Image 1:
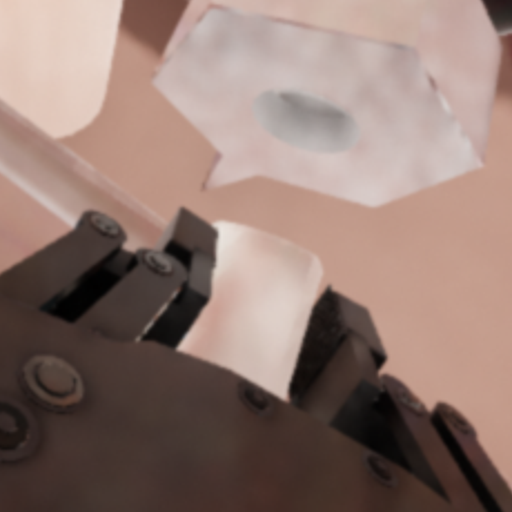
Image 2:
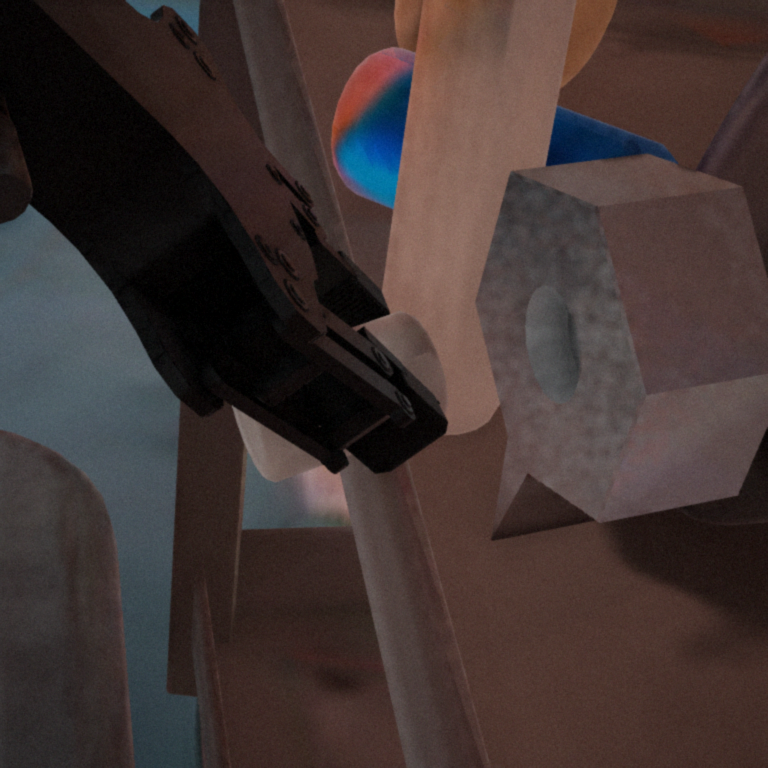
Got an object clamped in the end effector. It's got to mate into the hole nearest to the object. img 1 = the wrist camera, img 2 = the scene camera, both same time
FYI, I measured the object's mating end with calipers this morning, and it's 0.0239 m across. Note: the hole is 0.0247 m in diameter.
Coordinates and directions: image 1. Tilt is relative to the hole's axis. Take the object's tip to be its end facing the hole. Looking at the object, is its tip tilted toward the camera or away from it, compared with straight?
toward

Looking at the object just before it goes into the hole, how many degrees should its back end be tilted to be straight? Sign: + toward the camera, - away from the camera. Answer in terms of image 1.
+11°
